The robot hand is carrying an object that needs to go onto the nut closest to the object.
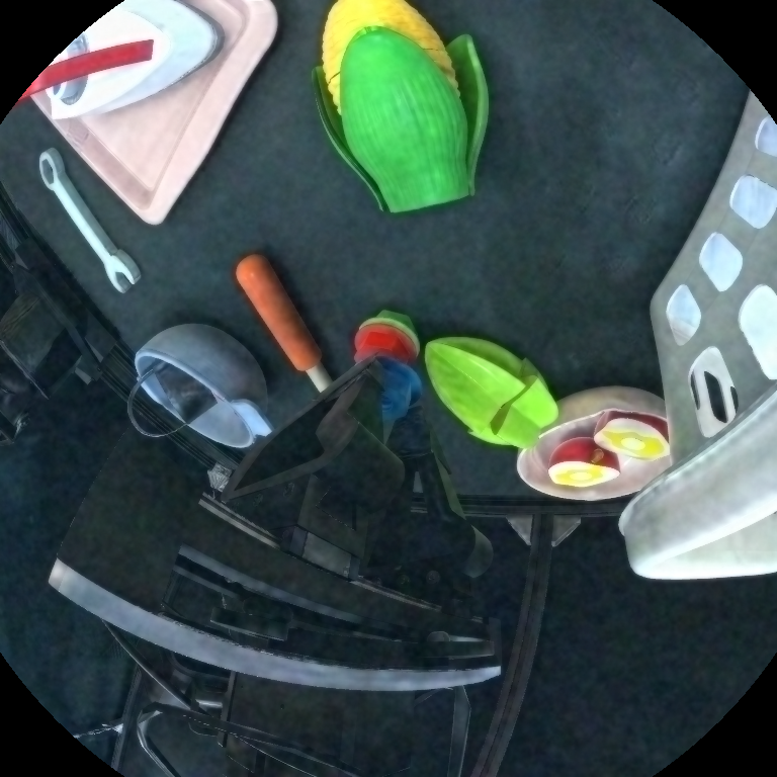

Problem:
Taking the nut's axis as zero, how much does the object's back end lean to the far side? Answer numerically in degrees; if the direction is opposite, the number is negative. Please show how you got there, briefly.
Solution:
Leading end at (386, 382)
10 mm back along its center line: (381, 397)
If it were straight, that would be at (380, 398)
The difference has a component of 0.9 px to the near side
At about 1.22 px/mm, that's 0.9 / 1.22 = 0.7 mm
Its back end leans asin(0.7 / 10) = 4° that way, so its leading end points to the far side
=> -4
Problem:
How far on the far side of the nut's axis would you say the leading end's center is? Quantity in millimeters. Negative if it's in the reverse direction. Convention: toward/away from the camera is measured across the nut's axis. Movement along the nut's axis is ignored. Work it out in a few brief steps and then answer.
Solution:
Leading end at (386, 382), nut at (378, 364)
Gap along the axis ≈ 13.0 mm
Pushed straight on, it lands at (394, 362)
Its miss has a component of 7.5 px to the near side
Scale that way ≈ 1.27 px/mm
Offset = 7.5 / 1.27 = 5.9 mm
=> -5.9
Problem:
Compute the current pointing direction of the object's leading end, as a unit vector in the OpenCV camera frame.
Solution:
[0.25, -0.73, 0.64]
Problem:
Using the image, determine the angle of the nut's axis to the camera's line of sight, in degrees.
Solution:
51
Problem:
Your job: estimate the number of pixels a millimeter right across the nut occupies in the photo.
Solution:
2.0
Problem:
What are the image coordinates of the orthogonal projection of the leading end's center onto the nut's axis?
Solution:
(370, 383)
